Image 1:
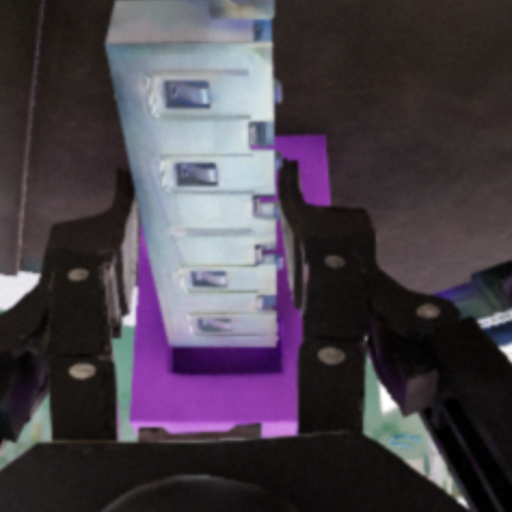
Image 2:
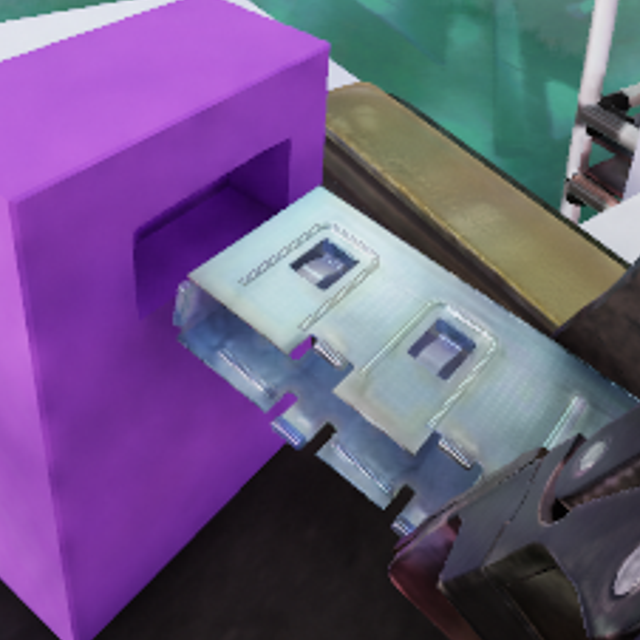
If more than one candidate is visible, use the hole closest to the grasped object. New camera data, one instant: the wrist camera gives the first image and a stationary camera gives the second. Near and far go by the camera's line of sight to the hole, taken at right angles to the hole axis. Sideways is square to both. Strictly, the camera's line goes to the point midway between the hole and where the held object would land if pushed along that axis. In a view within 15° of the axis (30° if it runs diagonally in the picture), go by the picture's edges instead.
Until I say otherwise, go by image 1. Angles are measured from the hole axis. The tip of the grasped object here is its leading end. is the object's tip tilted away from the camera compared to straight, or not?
no
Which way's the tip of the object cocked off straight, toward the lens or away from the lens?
Toward
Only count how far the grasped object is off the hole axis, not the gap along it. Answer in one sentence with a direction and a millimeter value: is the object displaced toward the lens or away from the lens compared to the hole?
It is displaced 3.5 mm away from the lens.
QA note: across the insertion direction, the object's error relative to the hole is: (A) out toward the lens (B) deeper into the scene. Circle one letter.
B
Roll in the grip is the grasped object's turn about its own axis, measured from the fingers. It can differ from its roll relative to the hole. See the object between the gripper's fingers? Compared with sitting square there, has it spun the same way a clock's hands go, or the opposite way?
It has spun the same way as a clock's hands, by 3°.
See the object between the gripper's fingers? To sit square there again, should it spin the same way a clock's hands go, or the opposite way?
It should spin the opposite way to a clock's hands, by 3°.
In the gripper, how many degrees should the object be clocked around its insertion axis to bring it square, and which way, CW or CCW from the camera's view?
3° CCW
